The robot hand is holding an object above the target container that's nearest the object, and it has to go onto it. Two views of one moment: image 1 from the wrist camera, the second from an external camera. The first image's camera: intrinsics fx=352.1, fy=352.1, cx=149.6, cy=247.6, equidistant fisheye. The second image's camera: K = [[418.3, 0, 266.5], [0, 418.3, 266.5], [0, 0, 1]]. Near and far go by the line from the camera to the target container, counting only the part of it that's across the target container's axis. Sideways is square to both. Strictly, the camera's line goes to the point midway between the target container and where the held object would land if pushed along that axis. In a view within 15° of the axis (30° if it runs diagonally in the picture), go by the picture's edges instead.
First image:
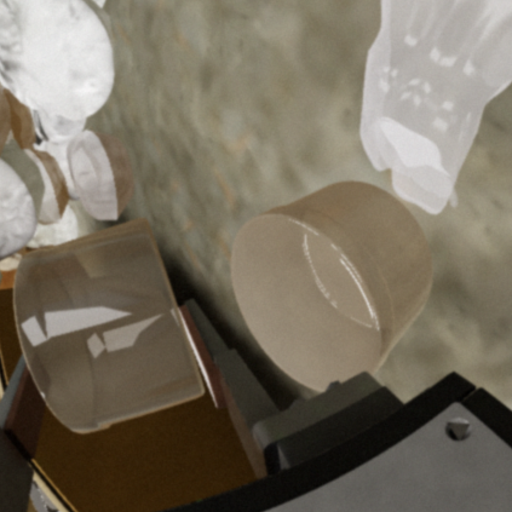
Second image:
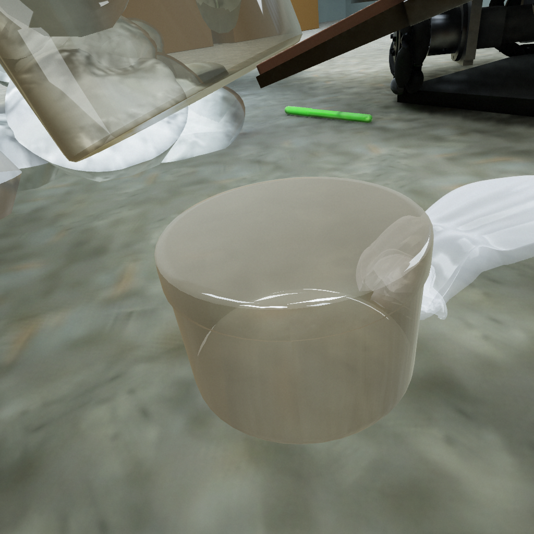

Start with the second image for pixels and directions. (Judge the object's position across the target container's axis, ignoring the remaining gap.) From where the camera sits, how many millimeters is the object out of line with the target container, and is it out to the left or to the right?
28.8 mm, to the left

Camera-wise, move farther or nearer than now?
Nearer

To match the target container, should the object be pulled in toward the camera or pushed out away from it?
Pulled in

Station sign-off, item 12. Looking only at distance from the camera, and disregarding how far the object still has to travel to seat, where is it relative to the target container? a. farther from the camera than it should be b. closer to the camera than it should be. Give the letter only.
a

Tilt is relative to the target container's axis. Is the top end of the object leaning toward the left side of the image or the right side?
Left side

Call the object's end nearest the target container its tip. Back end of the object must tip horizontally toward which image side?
Right

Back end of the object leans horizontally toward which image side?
Left

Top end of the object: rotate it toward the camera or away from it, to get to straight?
Toward
